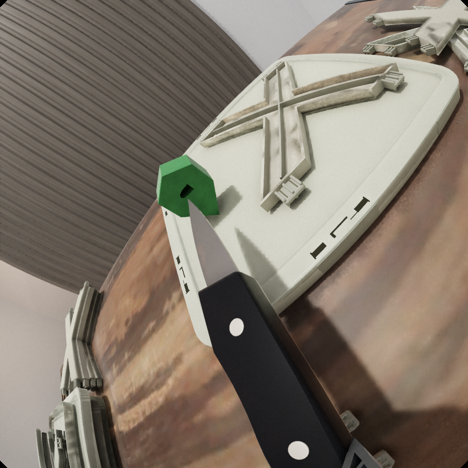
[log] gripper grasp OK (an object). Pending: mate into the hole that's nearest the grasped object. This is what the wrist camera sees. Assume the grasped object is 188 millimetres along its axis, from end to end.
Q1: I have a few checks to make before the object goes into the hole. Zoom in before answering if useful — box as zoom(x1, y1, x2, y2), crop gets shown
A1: zoom(130, 150, 230, 250)
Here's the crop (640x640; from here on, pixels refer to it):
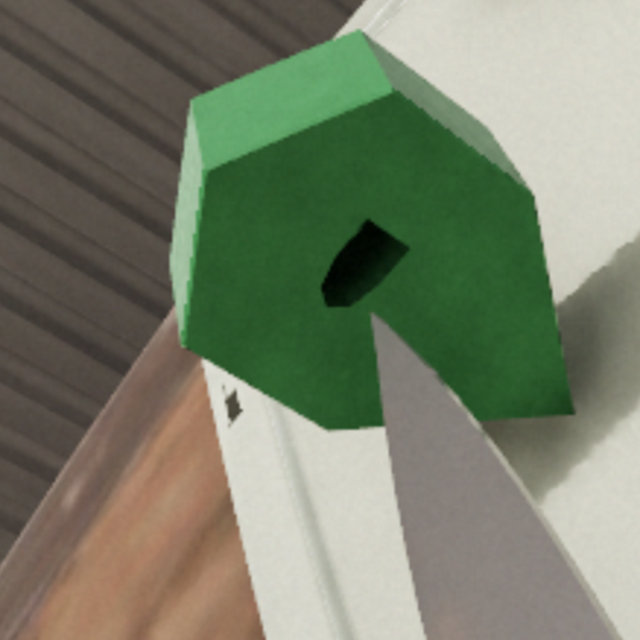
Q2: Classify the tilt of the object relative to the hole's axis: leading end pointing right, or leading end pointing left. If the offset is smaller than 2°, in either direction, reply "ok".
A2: ok
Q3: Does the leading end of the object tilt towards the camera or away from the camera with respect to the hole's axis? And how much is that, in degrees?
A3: 0°
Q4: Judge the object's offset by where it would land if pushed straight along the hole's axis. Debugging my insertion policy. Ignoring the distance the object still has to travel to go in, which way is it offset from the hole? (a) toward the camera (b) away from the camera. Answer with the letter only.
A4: a
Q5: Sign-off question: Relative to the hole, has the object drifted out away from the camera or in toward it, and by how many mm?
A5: In toward the camera, 3.1 mm
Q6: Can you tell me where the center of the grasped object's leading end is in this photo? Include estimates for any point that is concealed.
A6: (374, 315)
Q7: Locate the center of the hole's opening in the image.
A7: (357, 270)
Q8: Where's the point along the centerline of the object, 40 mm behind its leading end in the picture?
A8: (475, 571)
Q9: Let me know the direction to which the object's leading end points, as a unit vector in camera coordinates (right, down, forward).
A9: [-0.34, -0.59, 0.73]
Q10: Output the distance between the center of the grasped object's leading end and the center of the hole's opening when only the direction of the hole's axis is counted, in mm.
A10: 15.4 mm
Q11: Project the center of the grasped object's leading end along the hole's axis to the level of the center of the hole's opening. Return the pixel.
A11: (348, 246)
